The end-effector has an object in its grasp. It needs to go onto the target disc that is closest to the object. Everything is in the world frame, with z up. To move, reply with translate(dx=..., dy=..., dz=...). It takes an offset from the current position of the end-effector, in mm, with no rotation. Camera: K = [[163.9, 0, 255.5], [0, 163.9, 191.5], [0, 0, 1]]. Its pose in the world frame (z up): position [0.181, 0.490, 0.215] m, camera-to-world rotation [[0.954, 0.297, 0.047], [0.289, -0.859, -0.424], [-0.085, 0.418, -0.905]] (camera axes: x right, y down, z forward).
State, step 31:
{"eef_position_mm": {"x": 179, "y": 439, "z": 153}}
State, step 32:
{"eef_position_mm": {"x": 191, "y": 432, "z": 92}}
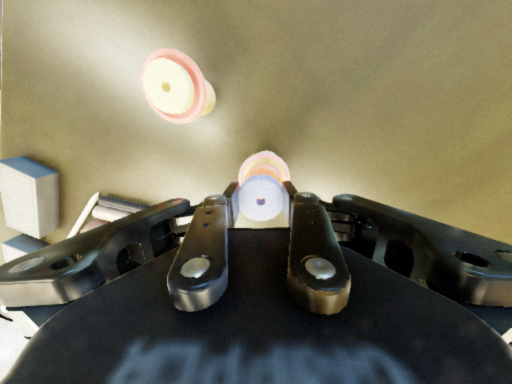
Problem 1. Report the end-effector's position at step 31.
{"x": 179, "y": 439, "z": 153}
